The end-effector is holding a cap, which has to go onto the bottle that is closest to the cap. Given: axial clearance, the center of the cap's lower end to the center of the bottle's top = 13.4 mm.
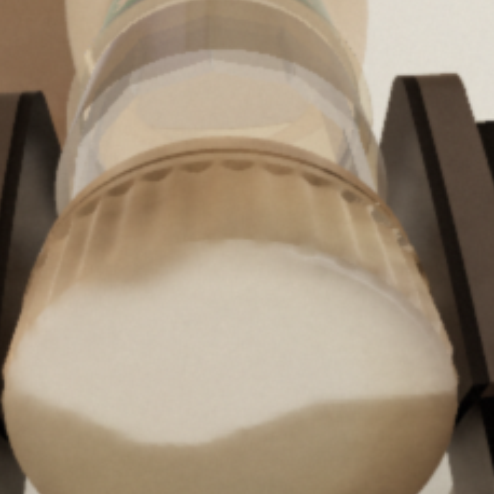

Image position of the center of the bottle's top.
(222, 204)
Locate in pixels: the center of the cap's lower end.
(228, 317)
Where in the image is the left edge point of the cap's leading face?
(36, 319)
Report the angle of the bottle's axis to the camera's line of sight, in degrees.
31
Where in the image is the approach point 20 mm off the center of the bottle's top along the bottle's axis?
(226, 313)
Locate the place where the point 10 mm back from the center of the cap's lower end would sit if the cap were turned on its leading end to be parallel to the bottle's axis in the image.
(231, 382)
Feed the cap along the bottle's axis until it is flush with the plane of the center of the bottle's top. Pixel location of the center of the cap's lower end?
(225, 246)
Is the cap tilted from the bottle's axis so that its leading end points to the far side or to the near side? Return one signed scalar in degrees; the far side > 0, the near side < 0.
5
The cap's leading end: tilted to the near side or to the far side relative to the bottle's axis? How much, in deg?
5° to the far side
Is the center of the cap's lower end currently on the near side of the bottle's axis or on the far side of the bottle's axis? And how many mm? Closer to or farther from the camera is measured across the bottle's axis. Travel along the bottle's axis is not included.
6 mm to the far side
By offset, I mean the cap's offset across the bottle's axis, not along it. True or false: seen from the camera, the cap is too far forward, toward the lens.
False
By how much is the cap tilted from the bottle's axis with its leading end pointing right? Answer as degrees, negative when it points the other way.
0
